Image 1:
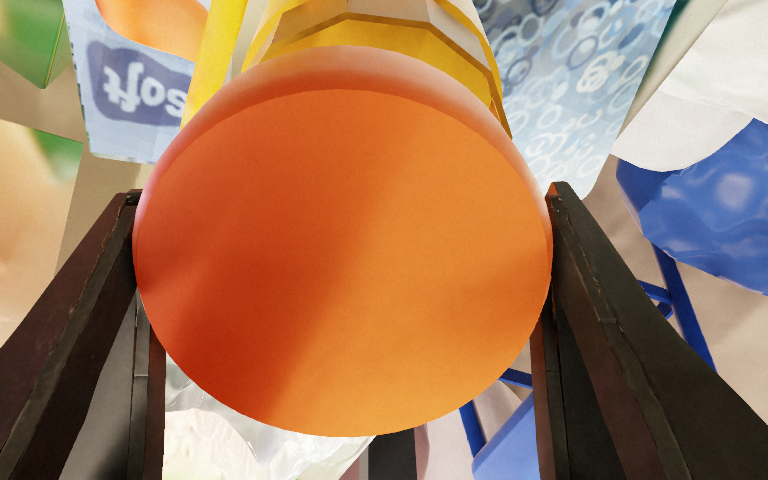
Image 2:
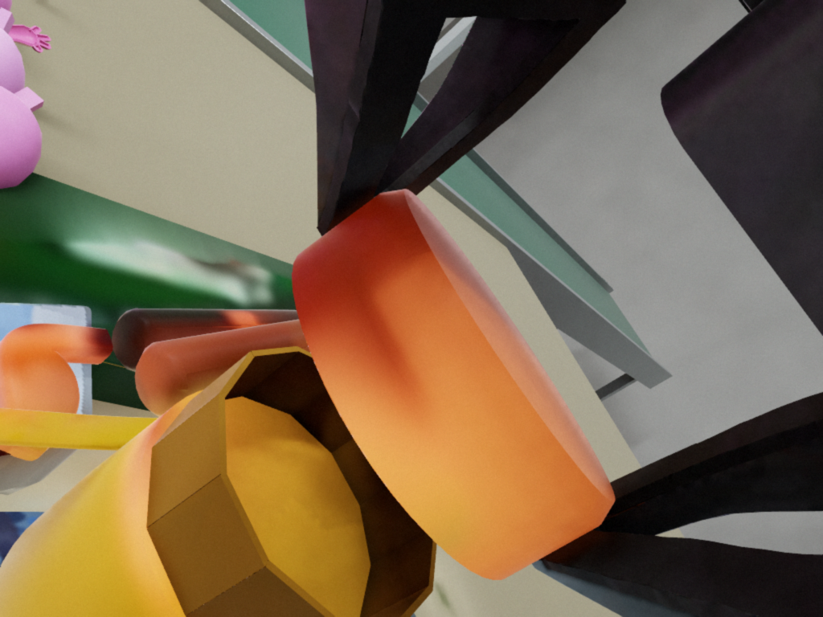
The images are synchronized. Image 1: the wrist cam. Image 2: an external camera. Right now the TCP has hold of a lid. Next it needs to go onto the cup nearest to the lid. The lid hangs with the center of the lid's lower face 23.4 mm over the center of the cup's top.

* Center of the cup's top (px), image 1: (370, 154)
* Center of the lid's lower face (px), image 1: (348, 227)
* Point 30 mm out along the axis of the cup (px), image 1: (370, 235)
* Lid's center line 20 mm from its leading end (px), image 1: (346, 280)
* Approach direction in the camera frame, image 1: [-0.01, -0.61, 0.79]
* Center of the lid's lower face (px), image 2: (408, 401)
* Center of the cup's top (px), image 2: (342, 471)
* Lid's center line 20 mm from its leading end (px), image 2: (495, 345)
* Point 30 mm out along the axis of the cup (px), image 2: (452, 399)
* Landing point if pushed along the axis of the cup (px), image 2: (324, 458)
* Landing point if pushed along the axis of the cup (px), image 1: (351, 166)

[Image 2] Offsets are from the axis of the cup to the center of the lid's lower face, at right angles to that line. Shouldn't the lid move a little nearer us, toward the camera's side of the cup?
No

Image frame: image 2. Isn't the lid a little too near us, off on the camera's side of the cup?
Yes

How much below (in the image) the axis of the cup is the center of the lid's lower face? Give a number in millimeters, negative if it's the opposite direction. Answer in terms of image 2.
-4

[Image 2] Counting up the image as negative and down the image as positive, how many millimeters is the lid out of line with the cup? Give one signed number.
-4 mm

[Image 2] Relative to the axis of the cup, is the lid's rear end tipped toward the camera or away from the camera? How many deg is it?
Away, 10°

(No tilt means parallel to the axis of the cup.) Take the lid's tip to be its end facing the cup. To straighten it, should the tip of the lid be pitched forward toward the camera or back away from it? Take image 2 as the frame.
The tip should be pitched back away from the camera.

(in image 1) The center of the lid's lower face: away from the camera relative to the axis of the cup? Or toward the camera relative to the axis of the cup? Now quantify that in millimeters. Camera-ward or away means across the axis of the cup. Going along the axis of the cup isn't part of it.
Away, 3 mm

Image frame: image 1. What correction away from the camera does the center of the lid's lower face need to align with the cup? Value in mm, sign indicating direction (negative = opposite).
-3

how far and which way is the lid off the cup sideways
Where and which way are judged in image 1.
4 mm left

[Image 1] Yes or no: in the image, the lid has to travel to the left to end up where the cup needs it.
No
